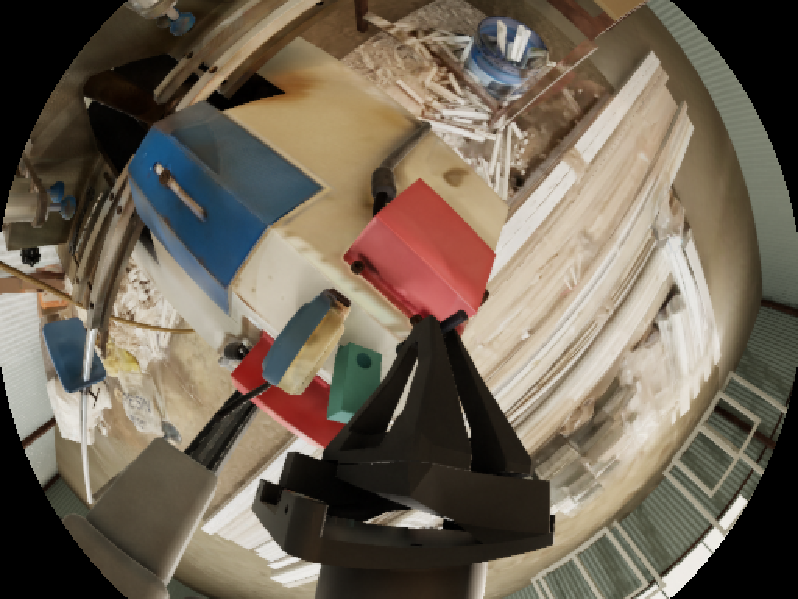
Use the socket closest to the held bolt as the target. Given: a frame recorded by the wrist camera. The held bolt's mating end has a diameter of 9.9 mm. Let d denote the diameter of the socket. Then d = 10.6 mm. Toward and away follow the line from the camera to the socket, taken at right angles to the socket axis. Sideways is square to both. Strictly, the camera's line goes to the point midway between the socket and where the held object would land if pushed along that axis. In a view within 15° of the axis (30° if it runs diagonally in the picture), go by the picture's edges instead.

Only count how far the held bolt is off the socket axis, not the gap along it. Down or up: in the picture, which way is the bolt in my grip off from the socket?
down
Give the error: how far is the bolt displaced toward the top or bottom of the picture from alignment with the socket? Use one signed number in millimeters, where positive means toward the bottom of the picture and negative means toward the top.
+9.0 mm
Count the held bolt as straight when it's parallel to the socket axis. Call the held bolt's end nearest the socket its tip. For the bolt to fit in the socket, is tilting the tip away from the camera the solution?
No
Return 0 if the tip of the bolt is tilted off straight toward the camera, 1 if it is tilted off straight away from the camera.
1
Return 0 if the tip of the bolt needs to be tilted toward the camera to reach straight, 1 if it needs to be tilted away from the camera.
0
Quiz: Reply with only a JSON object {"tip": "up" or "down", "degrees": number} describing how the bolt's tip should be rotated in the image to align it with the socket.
{"tip": "down", "degrees": 3}
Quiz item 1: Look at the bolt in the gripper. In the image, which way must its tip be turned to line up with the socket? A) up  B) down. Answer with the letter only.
B
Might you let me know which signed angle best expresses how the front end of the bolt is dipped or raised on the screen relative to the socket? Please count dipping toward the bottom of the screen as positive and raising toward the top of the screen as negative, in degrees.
-3°
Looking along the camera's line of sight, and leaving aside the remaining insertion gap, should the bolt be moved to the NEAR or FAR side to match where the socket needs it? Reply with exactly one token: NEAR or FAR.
NEAR
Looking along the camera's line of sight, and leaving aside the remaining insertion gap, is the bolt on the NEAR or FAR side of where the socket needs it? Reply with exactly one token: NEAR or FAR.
FAR
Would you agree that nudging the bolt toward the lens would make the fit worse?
No
